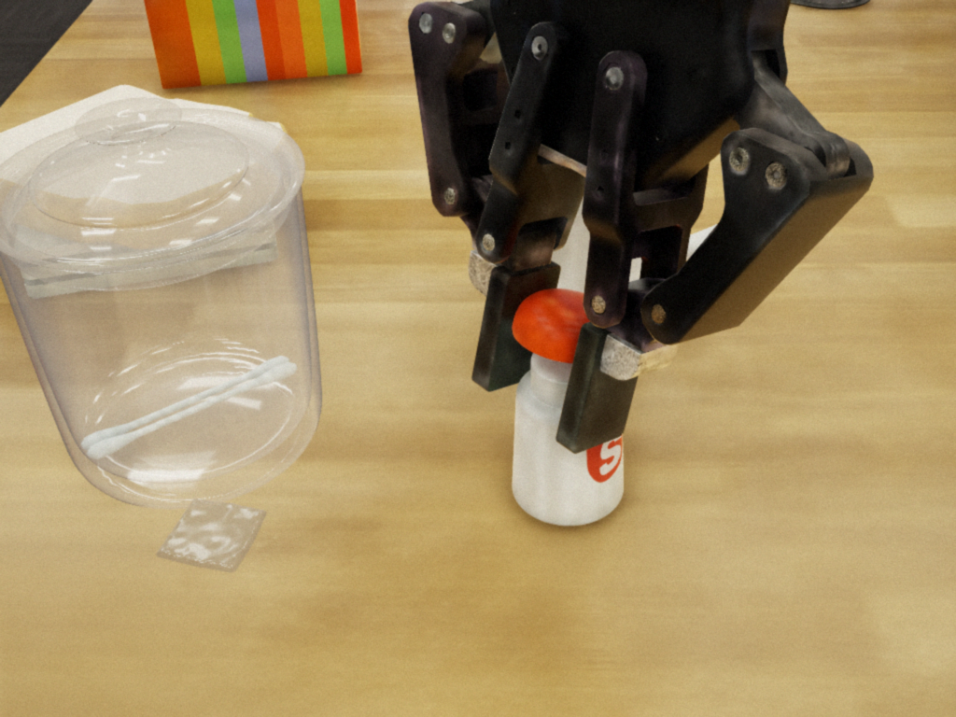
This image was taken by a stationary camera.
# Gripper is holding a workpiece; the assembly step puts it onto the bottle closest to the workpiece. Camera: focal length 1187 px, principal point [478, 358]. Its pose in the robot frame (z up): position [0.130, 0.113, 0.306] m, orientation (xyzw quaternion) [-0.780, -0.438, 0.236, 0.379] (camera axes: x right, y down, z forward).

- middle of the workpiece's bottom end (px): [563, 338]
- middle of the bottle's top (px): [569, 358]
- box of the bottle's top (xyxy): [530, 335, 608, 382]
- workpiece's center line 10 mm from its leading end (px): [570, 307]
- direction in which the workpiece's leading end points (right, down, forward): [-0.15, 0.87, 0.47]

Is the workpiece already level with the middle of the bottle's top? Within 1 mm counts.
no
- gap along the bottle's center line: 8.3 mm
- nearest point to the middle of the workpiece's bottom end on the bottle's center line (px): [569, 335]
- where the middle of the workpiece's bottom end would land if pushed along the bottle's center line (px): [563, 362]

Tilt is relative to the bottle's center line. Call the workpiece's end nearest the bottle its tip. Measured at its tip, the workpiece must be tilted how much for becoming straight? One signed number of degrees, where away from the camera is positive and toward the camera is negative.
+9.3°

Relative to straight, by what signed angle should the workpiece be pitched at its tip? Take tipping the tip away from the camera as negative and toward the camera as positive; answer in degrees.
-9.3°

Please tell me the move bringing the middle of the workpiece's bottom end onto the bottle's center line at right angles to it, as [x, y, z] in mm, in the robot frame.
[-0.7, 2.3, 0.0]

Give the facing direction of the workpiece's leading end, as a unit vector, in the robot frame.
[0.03, -0.23, -0.97]

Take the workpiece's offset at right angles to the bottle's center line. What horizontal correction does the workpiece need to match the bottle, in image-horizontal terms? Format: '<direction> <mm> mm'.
right 1.6 mm

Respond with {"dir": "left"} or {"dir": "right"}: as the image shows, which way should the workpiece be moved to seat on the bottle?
{"dir": "right"}

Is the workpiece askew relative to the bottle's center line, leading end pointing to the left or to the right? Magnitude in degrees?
left, 10.1°

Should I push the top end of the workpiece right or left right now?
Left

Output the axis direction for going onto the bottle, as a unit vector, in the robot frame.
[0.00, 0.00, -1.00]

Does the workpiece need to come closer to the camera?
No.

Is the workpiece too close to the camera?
Yes.
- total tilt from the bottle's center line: 13.7°
